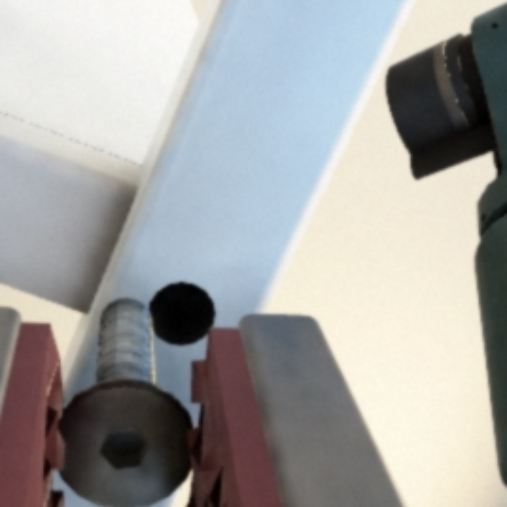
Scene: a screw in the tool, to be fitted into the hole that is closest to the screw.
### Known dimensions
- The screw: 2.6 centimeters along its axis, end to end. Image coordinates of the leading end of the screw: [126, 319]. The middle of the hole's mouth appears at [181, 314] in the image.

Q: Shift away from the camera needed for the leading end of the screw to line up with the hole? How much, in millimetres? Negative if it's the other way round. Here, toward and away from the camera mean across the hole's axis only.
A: +0.2
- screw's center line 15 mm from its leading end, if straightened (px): [121, 387]
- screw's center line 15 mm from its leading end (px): [125, 386]
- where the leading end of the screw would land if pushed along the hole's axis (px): [126, 312]
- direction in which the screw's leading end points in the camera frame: [0.01, -0.41, 0.91]

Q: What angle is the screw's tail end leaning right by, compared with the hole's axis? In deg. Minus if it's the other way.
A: +1

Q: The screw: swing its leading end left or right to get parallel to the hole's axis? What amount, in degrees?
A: 1 degree right

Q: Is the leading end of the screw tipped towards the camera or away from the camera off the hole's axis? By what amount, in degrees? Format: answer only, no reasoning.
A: 0 degrees

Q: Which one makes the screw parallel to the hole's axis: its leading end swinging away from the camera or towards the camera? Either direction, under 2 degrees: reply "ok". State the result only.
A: ok
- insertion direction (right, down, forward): [0.02, -0.41, 0.91]
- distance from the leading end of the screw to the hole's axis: 5.2 mm
